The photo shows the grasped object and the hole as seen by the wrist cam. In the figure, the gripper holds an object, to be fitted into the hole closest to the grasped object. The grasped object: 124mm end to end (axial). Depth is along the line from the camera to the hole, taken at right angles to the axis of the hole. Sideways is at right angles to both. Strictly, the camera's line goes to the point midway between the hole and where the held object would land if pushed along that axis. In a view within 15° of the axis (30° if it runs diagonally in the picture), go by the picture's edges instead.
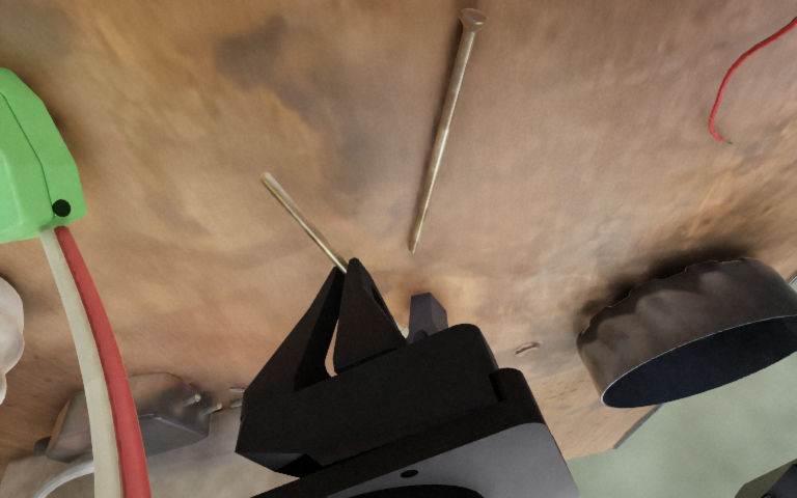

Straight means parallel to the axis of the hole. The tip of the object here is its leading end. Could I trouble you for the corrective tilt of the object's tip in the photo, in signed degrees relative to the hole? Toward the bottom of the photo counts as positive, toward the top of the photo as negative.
-5°

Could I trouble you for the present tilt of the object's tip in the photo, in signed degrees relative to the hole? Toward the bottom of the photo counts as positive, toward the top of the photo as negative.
+5°

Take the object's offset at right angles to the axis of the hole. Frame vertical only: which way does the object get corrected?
Toward the top

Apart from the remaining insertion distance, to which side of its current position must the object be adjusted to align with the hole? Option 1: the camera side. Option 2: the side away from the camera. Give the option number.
1
